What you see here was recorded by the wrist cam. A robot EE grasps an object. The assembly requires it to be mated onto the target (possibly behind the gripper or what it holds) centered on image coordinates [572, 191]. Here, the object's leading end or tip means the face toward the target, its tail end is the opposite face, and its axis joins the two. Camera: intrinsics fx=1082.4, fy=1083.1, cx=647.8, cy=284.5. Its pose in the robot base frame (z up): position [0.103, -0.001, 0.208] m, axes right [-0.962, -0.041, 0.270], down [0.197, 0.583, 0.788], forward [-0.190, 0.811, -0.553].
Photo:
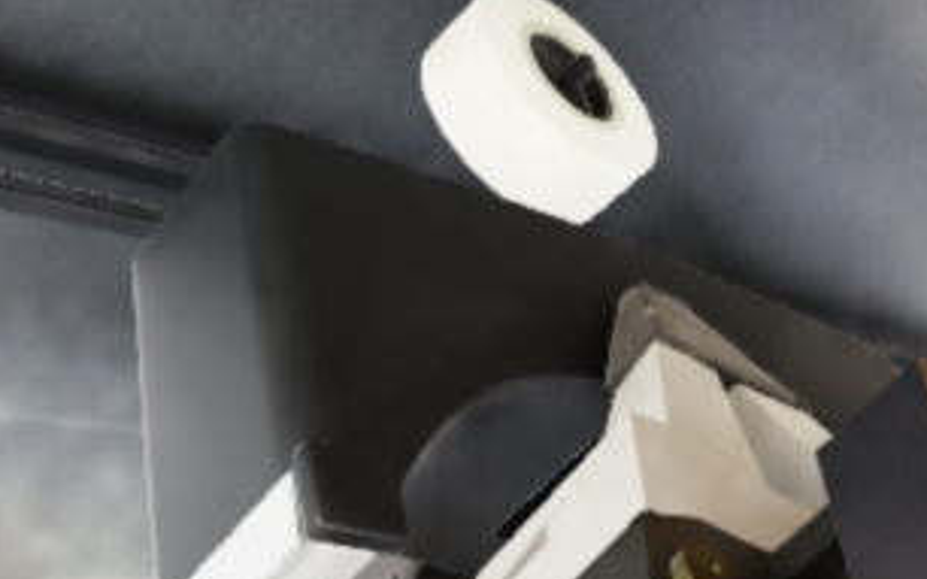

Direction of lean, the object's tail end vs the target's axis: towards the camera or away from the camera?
Towards
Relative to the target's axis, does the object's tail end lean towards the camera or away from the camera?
Towards
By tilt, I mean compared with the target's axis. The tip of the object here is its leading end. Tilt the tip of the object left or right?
Right
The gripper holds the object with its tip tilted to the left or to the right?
The tip is tilted to the left.
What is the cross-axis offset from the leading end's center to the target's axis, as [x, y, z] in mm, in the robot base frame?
[-6.9, -1.8, 0.0]
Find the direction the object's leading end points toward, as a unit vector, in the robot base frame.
[0.05, 0.14, -0.99]
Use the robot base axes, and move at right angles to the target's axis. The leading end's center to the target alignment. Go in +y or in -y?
-y
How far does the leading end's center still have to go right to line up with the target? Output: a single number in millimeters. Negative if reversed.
7.1
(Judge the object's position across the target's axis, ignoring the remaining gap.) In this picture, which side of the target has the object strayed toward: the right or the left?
It has strayed toward the left.
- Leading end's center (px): (579, 346)
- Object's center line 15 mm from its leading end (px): (604, 408)
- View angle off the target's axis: 51°
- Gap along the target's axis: 35.1 mm
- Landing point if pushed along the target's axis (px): (538, 203)
